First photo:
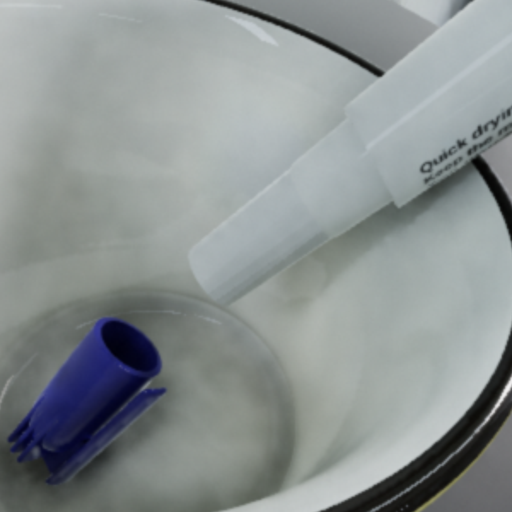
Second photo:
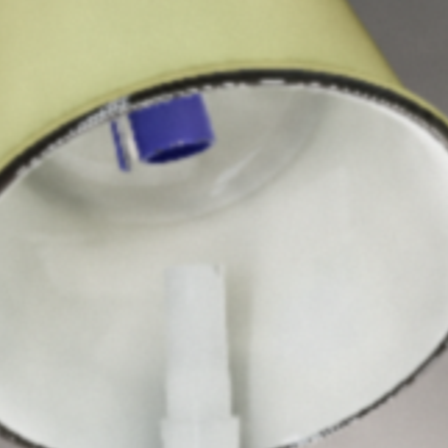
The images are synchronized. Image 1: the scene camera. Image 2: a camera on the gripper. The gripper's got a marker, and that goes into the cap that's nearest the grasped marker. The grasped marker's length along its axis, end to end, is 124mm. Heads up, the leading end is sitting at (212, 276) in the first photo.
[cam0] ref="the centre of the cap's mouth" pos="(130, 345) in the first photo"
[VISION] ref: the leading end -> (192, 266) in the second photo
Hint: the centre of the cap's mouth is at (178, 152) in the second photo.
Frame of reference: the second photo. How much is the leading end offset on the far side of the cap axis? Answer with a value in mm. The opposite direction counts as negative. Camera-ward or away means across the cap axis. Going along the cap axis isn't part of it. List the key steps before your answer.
The second photo: leading end at (192, 266), cap at (178, 152)
The first photo: leading end at (212, 276), cap at (130, 345)
Let g be the gap along the axis, d the offset away from the second photo's camera, and s the offset to the right in the second photo
s ≈ -3.2 mm
In the second photo it looks 22.2 mm out along the axis: 0.98 g + 0.2 d = 22.2
In the first photo it looks 2.5 mm across the axis (right is positive): 0.66 d - 0.75 s = 2.5
Solving: g = 22.6 mm, d = 0.2 mm
Final answer: +0.2
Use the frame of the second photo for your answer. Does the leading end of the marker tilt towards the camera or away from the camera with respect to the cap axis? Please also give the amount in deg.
0°
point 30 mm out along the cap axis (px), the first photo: (231, 233)
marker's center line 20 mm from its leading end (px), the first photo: (310, 204)
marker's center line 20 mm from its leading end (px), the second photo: (197, 367)
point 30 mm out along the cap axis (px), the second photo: (217, 298)
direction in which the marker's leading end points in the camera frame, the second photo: [-0.04, -1.00, 0.02]
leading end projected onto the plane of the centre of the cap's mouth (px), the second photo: (163, 157)
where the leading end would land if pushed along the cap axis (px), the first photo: (137, 358)
